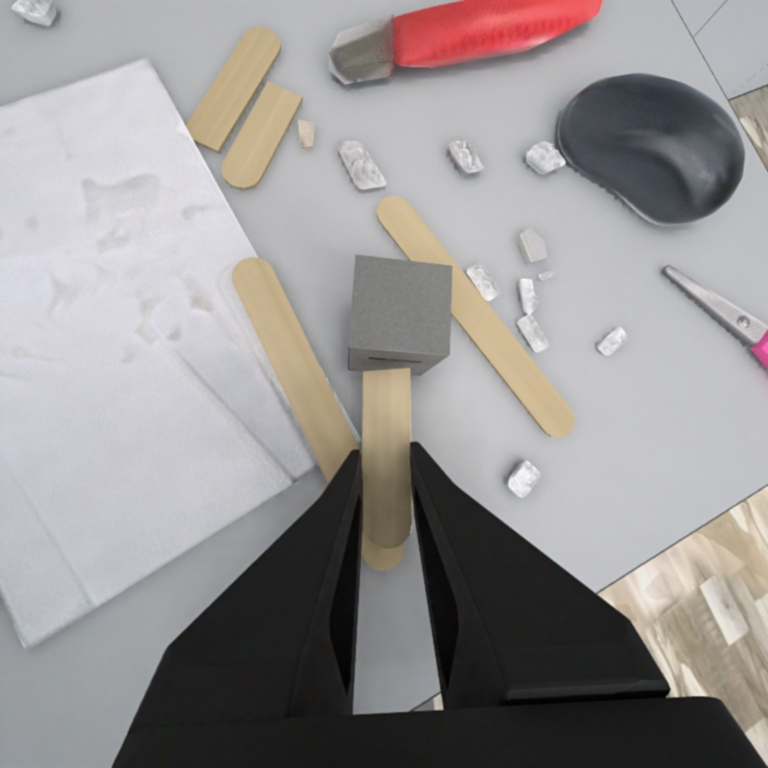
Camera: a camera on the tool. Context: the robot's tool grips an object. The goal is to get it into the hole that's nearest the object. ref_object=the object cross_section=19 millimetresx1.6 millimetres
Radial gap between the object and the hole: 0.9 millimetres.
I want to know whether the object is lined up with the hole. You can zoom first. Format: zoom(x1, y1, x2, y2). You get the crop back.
zoom(220, 350, 460, 590)
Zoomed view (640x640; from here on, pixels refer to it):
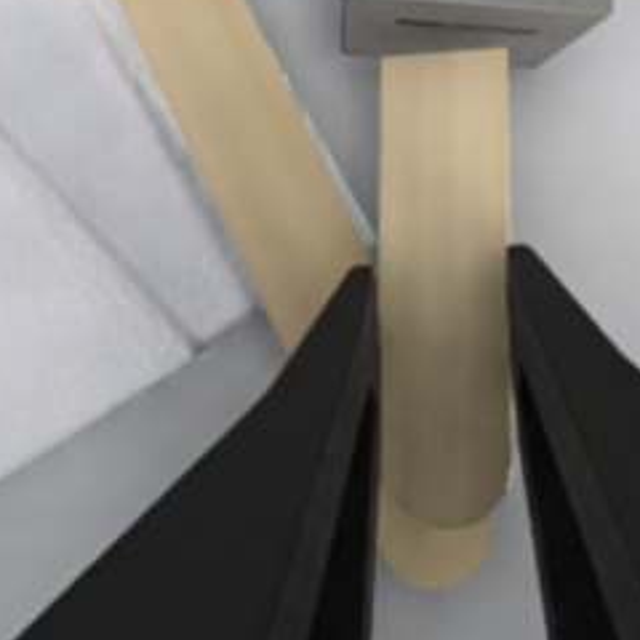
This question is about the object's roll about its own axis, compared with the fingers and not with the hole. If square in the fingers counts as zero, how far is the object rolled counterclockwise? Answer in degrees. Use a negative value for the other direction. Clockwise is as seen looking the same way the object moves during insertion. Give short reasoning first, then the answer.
Across its leading end, its midline runs from (383, 58) to (505, 49)
Square in the fingers, that would run from (378, 54) to (507, 53)
So it's rolled about 18° counterclockwise
Answer: 18
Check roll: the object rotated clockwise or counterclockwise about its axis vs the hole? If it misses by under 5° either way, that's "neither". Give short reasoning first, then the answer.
Across its leading end, its midline runs from (383, 58) to (505, 49)
Matched to the hole, that would run from (378, 52) to (506, 55)
So it's rolled about 25° counterclockwise
Answer: counterclockwise
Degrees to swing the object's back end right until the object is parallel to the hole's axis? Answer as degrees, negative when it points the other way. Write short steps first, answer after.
Leading end at (443, 53)
50 mm back along its center line: (444, 410)
If it were straight, that would be at (422, 407)
The difference has a component of 22.3 px right
At about 7.25 px/mm, that's 22.3 / 7.25 = 3.1 mm
Its back end leans asin(3.1 / 50) = 4° that way, so its leading end points left
Answer: -4
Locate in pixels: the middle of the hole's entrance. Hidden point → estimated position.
(466, 27)
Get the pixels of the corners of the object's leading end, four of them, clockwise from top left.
(381, 57), (504, 48), (507, 50), (385, 59)
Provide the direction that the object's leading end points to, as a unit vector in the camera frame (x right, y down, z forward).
[0.00, -0.98, 0.17]
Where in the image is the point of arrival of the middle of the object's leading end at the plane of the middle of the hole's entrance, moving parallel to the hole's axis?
(444, 29)
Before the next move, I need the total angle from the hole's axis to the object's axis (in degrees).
4°
